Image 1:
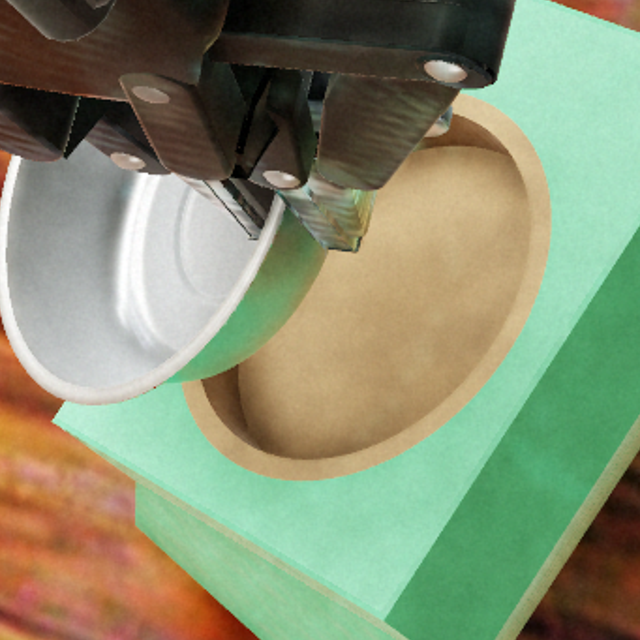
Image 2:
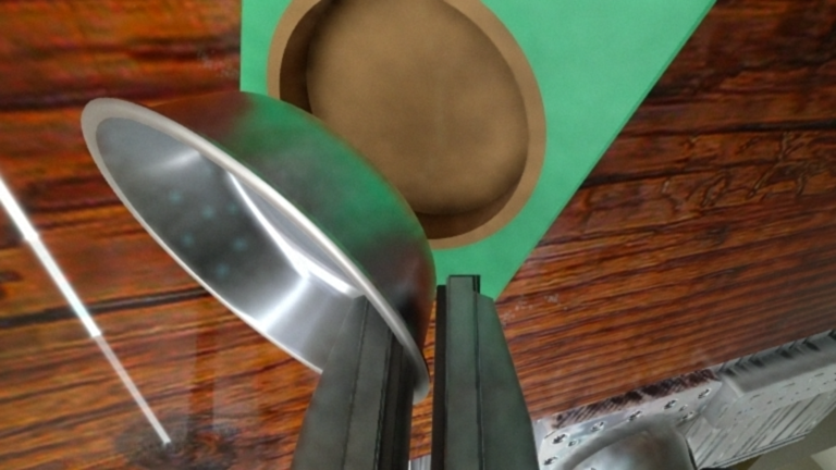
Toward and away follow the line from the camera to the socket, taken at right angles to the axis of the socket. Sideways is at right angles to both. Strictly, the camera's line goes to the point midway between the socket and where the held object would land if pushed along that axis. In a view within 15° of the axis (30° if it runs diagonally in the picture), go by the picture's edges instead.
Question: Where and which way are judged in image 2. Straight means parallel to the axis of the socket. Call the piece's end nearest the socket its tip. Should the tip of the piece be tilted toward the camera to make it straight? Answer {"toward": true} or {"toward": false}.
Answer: {"toward": false}
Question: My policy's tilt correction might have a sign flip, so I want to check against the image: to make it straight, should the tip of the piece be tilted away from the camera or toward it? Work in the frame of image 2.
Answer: The tip should be tilted away from the camera.
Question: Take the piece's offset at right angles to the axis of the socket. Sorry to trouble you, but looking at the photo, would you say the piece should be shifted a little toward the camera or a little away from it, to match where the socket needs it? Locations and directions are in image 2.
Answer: toward
